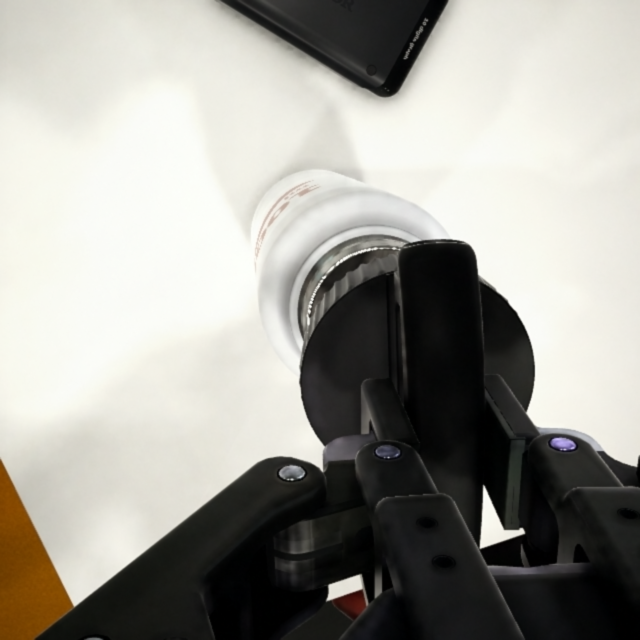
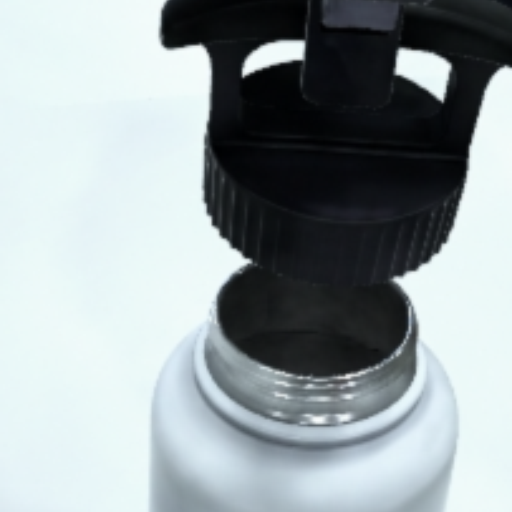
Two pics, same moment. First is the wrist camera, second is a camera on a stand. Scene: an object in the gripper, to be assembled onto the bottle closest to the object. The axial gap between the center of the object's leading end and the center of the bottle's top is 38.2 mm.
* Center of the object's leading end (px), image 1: (407, 355)
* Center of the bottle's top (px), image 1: (381, 320)
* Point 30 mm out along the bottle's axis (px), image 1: (400, 344)
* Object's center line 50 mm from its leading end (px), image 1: (434, 426)
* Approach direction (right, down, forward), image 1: [-0.11, -0.26, 0.96]
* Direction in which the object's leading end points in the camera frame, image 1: [-0.01, -0.31, 0.95]
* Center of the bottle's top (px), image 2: (314, 311)
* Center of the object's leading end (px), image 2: (329, 199)
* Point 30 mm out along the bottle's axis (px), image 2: (322, 224)
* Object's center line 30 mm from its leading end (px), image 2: (342, 111)
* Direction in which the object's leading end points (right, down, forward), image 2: [-0.13, 0.79, 0.60]
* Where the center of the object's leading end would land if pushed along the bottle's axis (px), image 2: (319, 310)
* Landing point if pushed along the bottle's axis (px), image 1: (383, 323)
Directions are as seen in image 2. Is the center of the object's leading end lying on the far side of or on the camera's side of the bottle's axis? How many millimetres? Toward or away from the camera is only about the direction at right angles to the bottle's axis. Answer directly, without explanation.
Far side, 0.6 mm
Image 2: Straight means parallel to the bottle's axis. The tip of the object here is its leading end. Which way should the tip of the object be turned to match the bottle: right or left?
Right
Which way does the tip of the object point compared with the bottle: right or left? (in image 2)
Left
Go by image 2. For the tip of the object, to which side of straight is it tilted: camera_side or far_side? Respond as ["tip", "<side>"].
["tip", "far_side"]
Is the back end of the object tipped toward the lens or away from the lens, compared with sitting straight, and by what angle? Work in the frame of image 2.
Toward the lens, 6°
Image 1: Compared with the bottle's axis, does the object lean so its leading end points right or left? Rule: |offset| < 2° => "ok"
Right
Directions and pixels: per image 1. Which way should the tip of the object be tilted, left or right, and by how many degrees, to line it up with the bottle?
Left, 6 degrees
